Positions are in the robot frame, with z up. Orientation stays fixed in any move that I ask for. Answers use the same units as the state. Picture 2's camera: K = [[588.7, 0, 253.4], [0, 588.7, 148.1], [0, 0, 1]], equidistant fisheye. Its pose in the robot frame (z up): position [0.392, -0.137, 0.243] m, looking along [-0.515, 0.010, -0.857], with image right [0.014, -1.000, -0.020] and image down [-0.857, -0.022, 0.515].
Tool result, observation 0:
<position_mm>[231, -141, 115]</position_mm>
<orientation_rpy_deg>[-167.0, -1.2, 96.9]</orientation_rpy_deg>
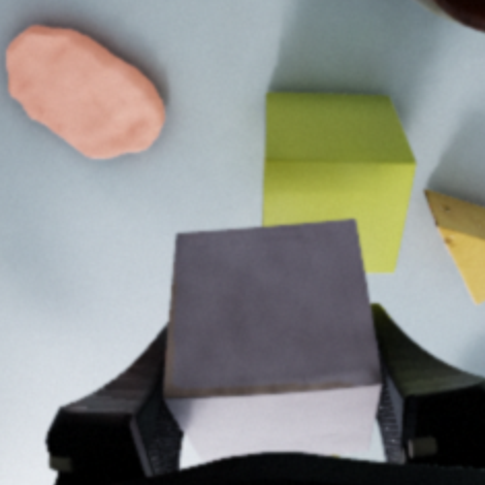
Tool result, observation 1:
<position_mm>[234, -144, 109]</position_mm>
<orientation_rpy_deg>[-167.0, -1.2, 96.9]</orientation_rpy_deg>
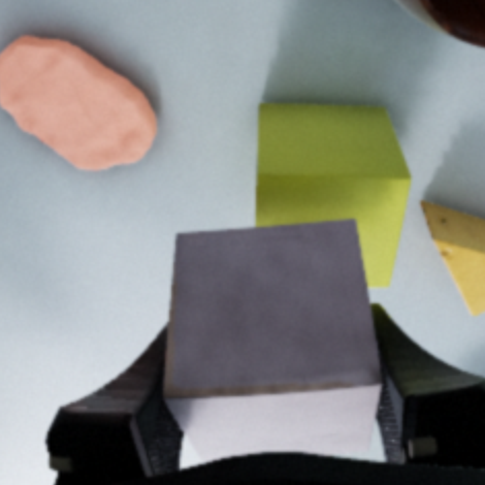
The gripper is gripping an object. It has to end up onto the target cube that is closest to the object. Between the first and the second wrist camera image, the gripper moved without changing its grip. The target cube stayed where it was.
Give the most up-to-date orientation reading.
[-167.0, -1.2, 96.9]
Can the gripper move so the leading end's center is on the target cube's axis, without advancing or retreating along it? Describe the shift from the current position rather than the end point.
[-2, -23, 0]
